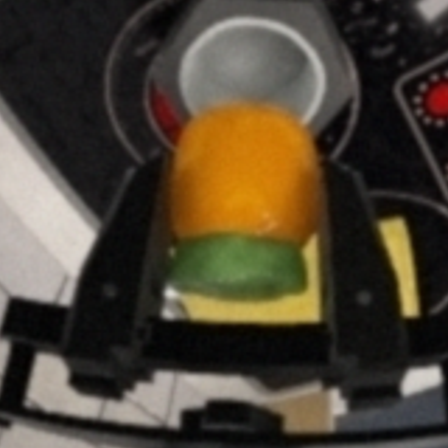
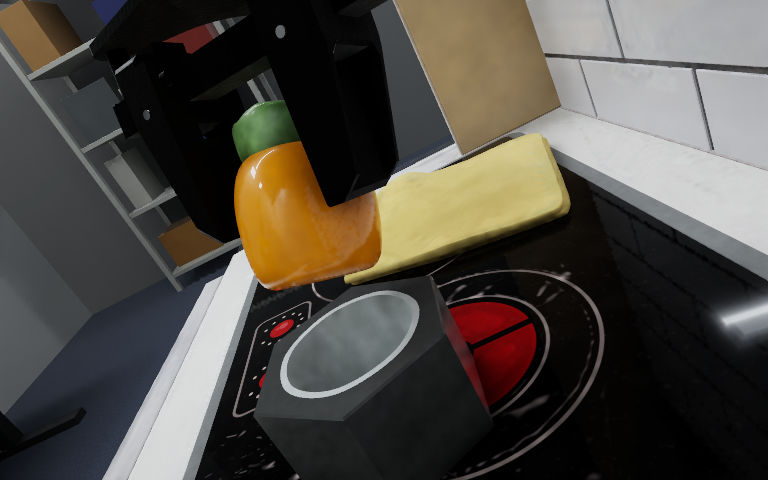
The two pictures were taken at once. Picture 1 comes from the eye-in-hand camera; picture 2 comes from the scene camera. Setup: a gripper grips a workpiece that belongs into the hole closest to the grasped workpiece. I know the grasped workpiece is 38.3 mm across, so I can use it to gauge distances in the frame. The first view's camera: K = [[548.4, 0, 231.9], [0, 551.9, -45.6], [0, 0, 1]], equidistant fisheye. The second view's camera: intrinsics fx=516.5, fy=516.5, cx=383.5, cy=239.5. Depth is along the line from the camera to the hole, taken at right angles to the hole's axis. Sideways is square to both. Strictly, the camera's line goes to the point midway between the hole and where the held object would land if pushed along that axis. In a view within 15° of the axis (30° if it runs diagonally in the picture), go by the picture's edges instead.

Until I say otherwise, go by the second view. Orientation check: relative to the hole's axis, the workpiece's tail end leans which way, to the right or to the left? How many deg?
right, 21°

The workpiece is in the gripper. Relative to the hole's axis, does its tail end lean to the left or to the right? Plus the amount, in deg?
right, 21°

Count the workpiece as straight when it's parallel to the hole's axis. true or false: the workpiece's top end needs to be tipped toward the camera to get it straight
true

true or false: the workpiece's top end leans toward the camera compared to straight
false

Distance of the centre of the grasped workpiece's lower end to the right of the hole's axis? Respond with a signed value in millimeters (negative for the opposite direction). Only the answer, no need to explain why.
+2.0

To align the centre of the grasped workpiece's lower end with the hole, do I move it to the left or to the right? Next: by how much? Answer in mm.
left, 2.0 mm

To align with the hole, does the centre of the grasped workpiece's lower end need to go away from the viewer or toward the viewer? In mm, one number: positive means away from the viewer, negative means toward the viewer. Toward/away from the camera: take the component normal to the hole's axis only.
-2.2

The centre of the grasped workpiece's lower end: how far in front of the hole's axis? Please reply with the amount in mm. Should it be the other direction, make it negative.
-2.2

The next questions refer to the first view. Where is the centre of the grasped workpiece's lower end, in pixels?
[248, 125]

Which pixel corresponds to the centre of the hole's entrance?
[251, 84]

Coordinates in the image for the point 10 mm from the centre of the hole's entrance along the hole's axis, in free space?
[250, 101]

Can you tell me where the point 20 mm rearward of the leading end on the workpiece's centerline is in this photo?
[244, 193]

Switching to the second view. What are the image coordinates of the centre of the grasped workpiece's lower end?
[321, 281]

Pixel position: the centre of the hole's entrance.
[347, 339]

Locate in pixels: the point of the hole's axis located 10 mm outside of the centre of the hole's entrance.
[330, 311]

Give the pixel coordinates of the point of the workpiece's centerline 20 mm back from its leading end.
[307, 209]

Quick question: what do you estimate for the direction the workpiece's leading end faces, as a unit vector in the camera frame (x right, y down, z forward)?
[0.19, 0.98, -0.07]

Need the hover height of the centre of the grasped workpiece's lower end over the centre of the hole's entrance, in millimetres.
17.9 mm

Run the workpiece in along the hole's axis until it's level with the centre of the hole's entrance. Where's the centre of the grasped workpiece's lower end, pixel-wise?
[352, 332]

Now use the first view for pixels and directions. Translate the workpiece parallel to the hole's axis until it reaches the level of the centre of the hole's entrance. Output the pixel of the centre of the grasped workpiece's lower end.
[252, 93]
